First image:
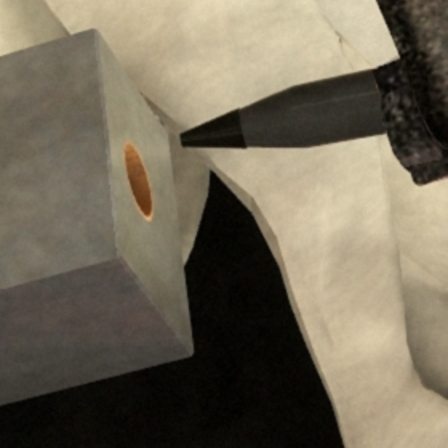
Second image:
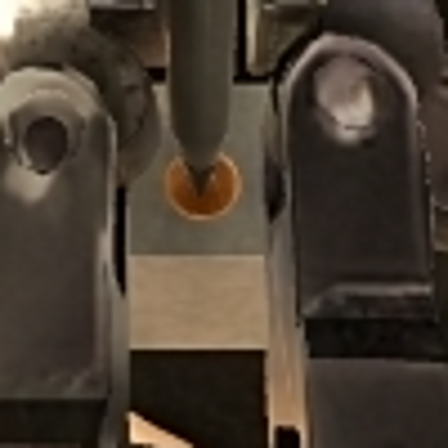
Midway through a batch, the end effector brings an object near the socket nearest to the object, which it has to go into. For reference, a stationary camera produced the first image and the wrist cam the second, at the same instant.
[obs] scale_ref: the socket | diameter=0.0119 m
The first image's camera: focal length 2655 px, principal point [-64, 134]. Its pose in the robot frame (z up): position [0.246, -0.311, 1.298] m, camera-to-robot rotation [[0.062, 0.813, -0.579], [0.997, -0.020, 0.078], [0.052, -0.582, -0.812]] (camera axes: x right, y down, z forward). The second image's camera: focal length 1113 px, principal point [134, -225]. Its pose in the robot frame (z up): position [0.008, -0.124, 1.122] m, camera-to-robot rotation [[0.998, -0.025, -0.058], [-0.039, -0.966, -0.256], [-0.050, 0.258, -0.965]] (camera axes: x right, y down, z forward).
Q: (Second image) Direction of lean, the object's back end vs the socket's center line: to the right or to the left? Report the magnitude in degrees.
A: 0°

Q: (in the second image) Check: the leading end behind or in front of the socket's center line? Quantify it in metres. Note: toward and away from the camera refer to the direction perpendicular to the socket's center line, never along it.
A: in front, 0.0067 m

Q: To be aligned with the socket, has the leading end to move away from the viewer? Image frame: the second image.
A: yes

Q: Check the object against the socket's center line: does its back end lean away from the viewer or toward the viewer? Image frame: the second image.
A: away
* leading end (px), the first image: [181, 140]
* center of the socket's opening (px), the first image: [138, 180]
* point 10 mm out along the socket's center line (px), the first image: [197, 163]
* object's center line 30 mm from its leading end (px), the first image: [370, 102]
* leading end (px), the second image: [200, 192]
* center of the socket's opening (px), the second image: [202, 183]
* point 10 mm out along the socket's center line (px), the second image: [202, 154]
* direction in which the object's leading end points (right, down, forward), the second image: [0.04, 0.83, 0.56]
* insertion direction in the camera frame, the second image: [0.04, 0.74, 0.67]
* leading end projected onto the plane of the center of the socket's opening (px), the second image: [200, 219]
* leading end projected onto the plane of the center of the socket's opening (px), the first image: [123, 156]

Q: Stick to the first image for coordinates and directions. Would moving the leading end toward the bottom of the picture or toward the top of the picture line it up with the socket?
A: down

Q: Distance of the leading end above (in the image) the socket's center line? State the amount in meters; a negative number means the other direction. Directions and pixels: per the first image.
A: 0.0043
